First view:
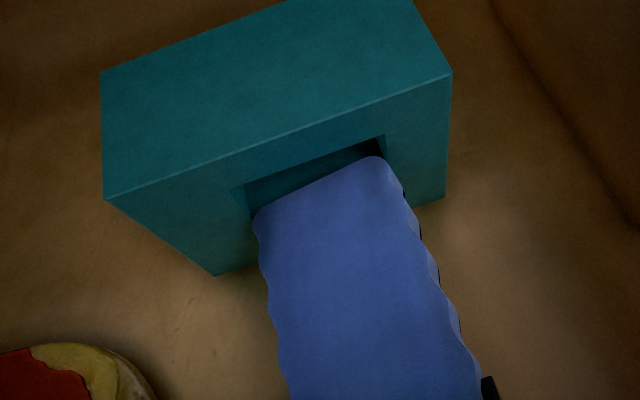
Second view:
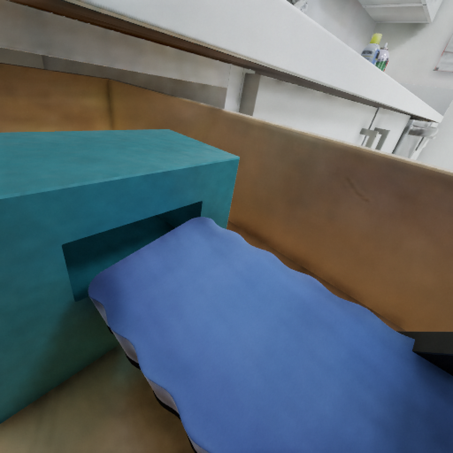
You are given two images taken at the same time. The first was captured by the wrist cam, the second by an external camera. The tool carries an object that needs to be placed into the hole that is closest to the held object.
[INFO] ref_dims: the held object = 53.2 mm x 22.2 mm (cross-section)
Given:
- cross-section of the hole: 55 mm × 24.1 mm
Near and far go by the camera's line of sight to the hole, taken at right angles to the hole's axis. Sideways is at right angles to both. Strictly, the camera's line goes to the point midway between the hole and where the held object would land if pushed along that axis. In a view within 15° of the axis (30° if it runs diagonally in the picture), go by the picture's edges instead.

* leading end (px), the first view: (324, 194)
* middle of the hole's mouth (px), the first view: (312, 180)
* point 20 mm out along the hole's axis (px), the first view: (328, 229)
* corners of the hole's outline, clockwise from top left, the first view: (226, 190), (384, 133), (390, 171), (251, 220)
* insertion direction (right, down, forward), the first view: [-0.26, -0.83, 0.49]
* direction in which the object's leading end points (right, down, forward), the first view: [-0.25, -0.82, 0.51]
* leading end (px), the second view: (154, 261)
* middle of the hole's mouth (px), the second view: (147, 244)
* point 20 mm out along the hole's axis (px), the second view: (180, 272)
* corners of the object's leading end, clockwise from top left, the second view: (88, 276), (193, 215), (197, 251), (110, 313)
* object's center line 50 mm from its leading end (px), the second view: (251, 347)
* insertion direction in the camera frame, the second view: [-0.74, -0.45, 0.50]
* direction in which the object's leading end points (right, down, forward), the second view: [-0.74, -0.43, 0.52]
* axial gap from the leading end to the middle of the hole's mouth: 1.8 mm
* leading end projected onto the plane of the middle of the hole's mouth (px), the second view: (151, 259)
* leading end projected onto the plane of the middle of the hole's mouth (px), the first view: (322, 189)
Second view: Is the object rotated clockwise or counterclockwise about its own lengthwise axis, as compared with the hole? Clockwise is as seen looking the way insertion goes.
counterclockwise
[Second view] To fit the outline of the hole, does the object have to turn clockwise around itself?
yes
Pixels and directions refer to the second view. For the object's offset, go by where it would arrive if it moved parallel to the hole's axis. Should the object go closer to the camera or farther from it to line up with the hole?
Closer
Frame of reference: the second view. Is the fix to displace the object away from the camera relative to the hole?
No
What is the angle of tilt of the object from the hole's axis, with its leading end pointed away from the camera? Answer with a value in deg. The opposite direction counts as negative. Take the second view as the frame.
+1
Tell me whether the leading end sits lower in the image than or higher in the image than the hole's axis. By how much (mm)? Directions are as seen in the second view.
lower, 3.2 mm
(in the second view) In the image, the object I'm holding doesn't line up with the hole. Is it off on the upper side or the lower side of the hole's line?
lower
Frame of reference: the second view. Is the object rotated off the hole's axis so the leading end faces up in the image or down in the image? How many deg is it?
down, 1 deg
